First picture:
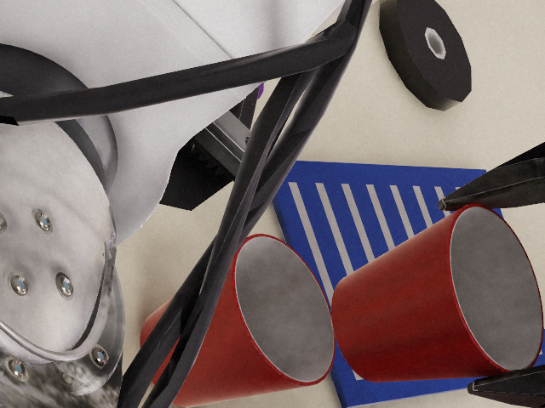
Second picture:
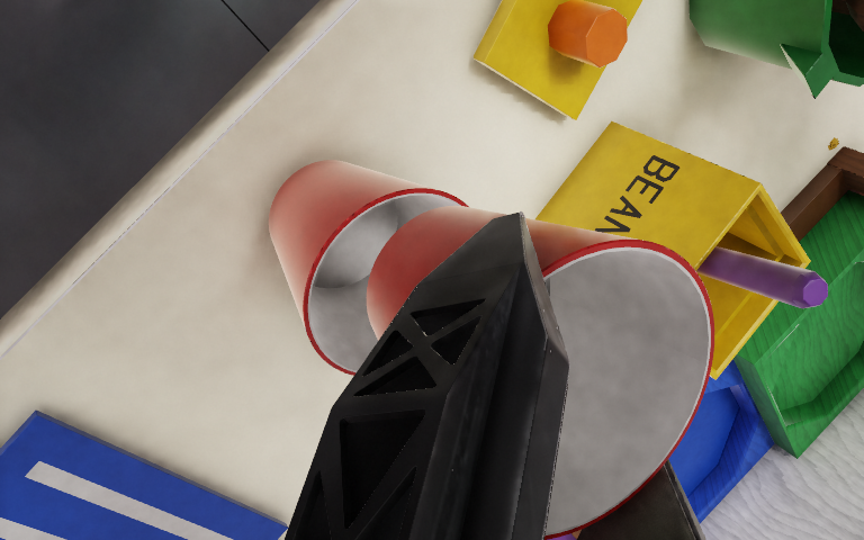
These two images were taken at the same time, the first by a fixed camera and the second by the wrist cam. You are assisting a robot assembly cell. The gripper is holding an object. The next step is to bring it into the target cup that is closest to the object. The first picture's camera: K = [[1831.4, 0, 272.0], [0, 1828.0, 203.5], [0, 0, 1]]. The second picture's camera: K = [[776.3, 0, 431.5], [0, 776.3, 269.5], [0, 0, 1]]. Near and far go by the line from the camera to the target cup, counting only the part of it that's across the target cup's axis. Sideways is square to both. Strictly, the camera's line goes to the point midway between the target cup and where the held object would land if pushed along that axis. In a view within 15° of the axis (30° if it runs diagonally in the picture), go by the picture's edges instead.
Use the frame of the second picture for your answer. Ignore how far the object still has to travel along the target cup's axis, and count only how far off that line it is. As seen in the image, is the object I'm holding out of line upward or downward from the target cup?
upward
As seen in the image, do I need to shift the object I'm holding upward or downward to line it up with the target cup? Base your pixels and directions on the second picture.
downward
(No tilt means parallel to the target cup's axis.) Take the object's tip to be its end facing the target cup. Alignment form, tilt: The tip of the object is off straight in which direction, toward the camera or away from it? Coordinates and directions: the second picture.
The tip is off straight by 6° away from the camera.
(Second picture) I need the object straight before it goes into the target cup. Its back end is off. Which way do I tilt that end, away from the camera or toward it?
Away from the camera.
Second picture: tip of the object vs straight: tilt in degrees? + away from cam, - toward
+6°
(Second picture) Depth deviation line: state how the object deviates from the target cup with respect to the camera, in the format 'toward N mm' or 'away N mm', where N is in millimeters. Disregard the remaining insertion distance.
toward 18 mm
